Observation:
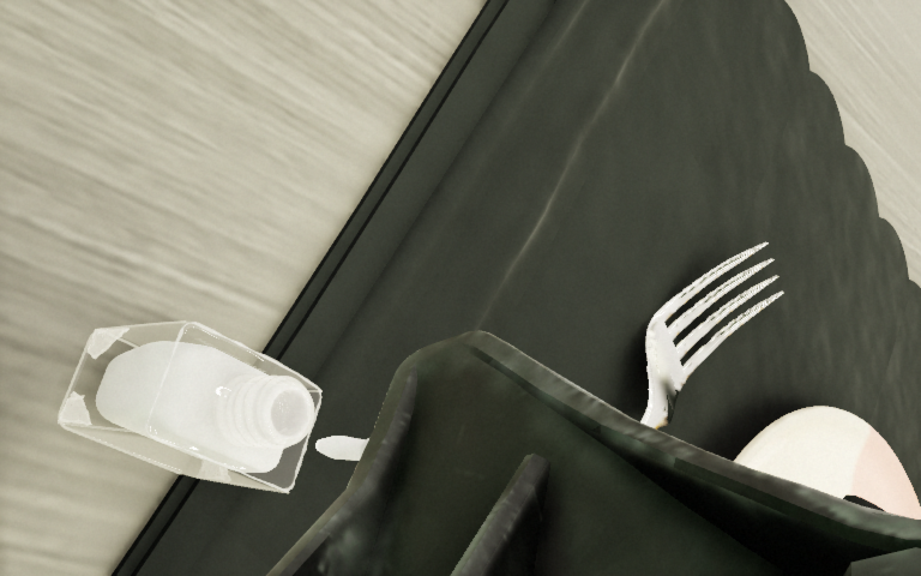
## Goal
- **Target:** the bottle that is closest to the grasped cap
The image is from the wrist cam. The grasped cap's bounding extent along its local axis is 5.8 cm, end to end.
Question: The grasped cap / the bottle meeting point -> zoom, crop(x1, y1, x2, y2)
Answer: crop(240, 360, 440, 560)
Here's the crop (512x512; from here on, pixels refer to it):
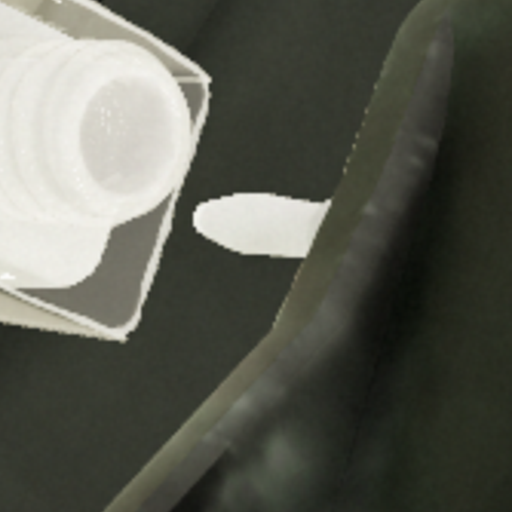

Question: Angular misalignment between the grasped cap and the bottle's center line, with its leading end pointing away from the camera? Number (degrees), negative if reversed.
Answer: 1

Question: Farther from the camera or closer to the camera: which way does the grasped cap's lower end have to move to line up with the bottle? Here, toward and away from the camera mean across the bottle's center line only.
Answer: closer

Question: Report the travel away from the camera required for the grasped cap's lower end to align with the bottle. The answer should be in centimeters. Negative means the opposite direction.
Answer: -0.43

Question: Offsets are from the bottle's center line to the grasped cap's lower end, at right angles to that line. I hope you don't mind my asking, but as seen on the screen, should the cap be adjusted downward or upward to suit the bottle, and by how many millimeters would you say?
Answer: Upward, 4.8 mm

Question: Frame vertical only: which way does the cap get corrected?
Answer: Toward the top

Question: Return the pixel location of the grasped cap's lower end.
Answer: (208, 217)

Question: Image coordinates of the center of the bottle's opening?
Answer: (129, 135)

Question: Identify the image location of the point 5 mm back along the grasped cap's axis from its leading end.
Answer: (259, 224)

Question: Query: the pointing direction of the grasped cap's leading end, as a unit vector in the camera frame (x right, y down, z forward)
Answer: [-0.71, 0.02, 0.70]

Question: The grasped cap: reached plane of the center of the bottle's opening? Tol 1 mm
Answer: no

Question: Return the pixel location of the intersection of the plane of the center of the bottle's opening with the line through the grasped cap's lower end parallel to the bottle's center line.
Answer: (177, 215)
